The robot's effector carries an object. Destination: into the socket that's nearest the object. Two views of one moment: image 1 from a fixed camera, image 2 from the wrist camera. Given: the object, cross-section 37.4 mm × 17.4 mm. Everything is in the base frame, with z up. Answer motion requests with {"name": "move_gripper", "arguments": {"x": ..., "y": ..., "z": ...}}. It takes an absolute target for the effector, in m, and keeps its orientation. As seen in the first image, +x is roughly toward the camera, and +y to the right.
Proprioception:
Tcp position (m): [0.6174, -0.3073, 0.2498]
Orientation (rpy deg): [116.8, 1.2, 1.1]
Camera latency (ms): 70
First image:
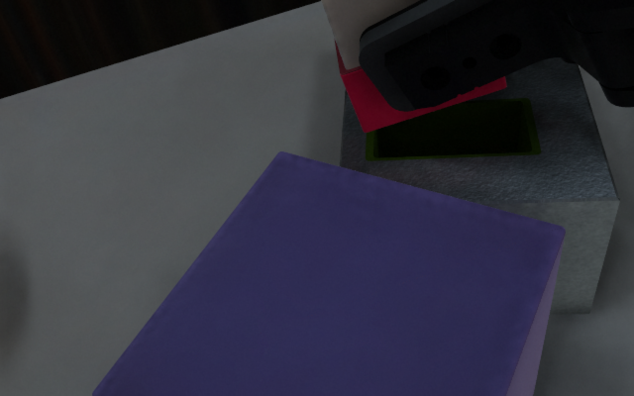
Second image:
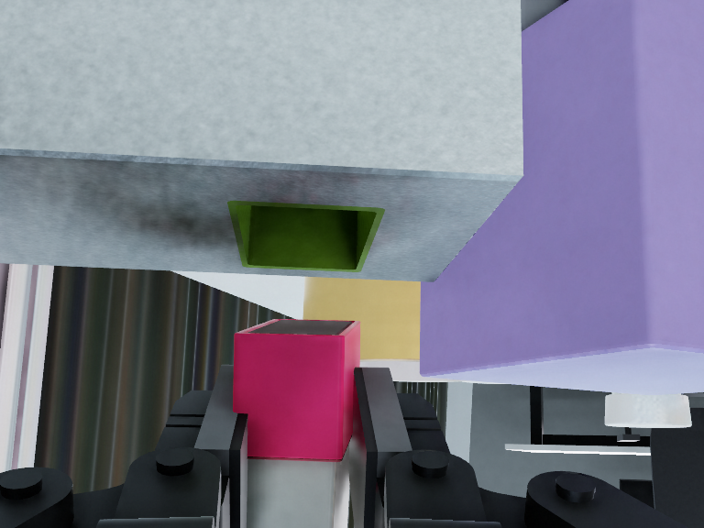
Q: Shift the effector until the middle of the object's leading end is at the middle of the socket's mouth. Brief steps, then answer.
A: Now at [0.6174, -0.3073, 0.2498]
Move by [-0.0008, 0.0057, -0.0139]
x: 0.6174 - 0.0008 = 0.6166
y: -0.3073 + 0.0057 = -0.3016
z: 0.2498 - 0.0139 = 0.2359
Answer: {"name": "move_gripper", "arguments": {"x": 0.6166, "y": -0.3016, "z": 0.2359}}

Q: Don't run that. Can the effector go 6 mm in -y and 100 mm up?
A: {"name": "move_gripper", "arguments": {"x": 0.6174, "y": -0.3133, "z": 0.3498}}
